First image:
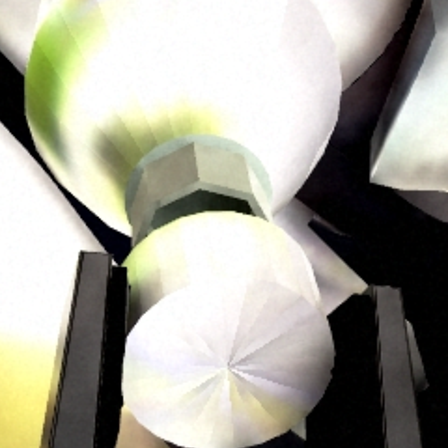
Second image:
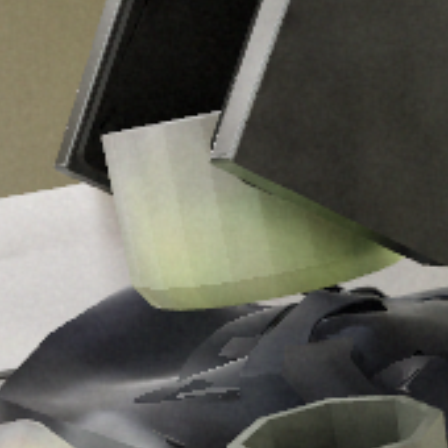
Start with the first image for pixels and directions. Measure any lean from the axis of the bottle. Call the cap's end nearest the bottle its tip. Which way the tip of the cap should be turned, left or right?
It should be turned to the right.
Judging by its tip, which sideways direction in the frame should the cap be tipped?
Right
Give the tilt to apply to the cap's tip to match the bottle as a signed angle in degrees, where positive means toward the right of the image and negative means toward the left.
+3°
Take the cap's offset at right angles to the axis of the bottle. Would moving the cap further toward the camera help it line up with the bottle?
No
